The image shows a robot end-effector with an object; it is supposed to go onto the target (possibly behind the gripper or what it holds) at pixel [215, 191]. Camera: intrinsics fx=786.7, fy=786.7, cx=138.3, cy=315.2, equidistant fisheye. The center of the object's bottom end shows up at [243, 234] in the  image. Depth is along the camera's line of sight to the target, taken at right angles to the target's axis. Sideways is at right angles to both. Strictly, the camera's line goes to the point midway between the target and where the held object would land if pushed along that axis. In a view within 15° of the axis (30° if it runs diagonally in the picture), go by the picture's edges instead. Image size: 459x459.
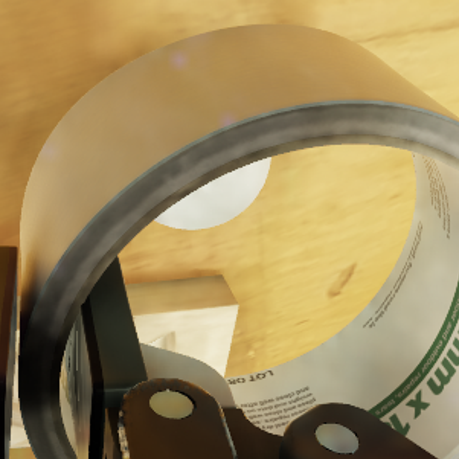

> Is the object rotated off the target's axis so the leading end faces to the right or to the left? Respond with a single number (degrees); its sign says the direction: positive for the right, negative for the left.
1
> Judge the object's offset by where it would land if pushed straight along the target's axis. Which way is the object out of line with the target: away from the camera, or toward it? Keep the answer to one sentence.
It is out of line toward the camera.
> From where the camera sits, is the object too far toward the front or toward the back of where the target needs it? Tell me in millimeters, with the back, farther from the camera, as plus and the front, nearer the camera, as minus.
-3 mm
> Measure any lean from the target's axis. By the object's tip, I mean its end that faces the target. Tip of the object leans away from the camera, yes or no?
Yes
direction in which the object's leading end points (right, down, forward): [-0.14, -0.56, 0.82]
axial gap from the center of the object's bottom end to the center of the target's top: 21 mm
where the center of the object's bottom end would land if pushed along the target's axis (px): [212, 182]
